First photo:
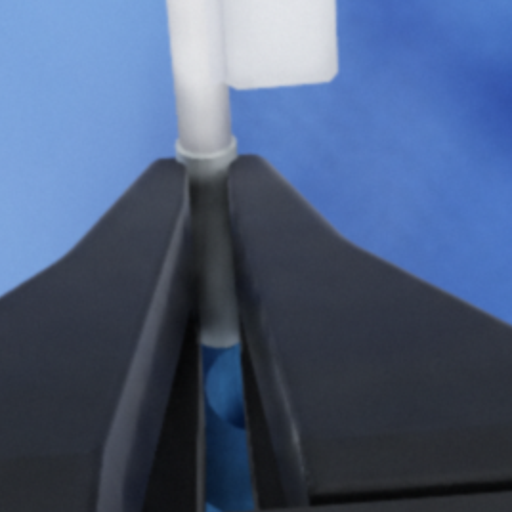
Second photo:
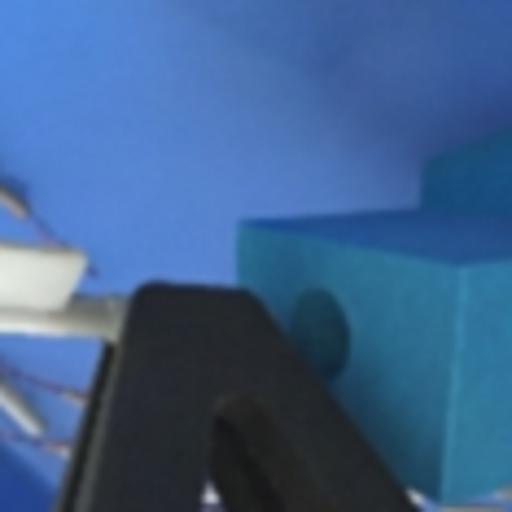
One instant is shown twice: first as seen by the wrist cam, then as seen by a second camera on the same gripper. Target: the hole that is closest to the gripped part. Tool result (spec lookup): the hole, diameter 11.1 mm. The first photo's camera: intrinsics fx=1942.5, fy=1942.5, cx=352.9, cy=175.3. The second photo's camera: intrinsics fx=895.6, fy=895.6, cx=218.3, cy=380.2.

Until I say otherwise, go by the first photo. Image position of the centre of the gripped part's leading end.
(221, 332)
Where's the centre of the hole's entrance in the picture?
(266, 383)
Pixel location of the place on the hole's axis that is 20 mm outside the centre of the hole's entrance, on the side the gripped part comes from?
(258, 230)
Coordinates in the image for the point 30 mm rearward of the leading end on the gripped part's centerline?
(198, 39)
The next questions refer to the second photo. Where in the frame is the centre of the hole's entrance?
(318, 335)
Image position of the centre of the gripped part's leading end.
(266, 329)
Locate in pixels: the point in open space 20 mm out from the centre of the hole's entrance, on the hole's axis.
(168, 360)
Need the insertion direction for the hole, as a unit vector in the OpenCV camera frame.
[0.83, -0.16, 0.53]
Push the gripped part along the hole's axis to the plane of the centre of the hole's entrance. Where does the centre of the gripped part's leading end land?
(291, 325)
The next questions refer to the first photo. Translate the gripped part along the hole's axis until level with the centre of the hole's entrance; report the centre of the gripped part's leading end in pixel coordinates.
(223, 358)
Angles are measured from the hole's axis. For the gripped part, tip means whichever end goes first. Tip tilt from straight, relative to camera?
13° toward the camera.
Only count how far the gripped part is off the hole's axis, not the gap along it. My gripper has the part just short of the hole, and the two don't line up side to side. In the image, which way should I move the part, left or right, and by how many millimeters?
Right, 3.8 mm
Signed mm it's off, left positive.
3.8 mm
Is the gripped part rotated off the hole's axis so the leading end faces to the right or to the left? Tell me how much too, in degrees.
0°
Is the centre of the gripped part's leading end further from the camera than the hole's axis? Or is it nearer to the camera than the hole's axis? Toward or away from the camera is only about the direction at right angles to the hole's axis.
further
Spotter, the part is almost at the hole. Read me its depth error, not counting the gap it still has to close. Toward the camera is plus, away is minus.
-3.3 mm
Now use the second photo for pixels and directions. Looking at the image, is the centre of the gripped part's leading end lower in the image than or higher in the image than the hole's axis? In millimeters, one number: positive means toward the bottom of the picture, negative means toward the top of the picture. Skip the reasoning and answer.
-1.6
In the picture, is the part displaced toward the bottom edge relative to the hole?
No
